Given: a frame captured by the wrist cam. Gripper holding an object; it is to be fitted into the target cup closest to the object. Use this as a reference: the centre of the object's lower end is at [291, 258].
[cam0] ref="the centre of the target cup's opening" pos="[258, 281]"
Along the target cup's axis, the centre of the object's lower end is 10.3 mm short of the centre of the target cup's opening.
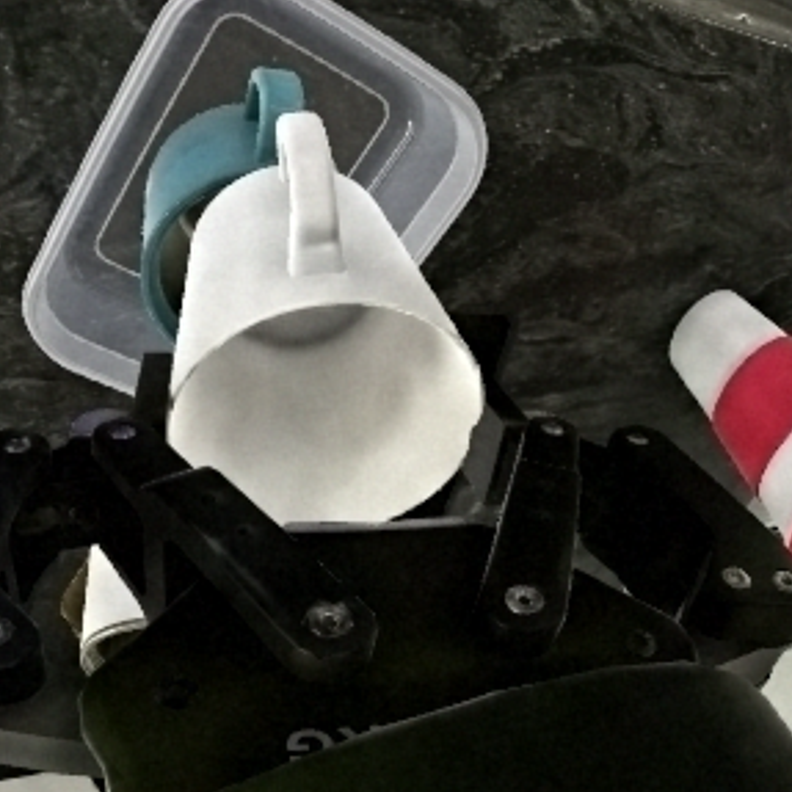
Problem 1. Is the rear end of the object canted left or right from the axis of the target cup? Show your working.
Leading end at [291, 258]
50 mm back along its center line: [311, 350]
If it were straight, that would be at [317, 350]
The difference has a component of 6.0 px left
At about 3.86 px/mm, that's 6.0 / 3.86 = 1.6 mm
Its rear end leans asin(1.6 / 50) = 2° that way, so its leading end points right
=> left

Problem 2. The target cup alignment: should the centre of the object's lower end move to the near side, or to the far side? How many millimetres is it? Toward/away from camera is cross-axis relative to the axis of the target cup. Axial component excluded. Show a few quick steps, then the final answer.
Leading end at [291, 258], target cup at [258, 281]
Gap along the axis ≈ 10.3 mm
Pushed straight in, it lands at [287, 243]
Its miss has a component of 30.6 px to the near side
Scale that way ≈ 2.56 px/mm
Offset = 30.6 / 2.56 = 12.0 mm
=> far side, 12.0 mm
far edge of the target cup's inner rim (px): [279, 364]
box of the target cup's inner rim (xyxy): [150, 180, 364, 367]
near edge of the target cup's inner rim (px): [234, 183]
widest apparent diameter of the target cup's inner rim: 215 px
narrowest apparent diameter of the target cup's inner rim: 184 px
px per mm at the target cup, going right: 2.9
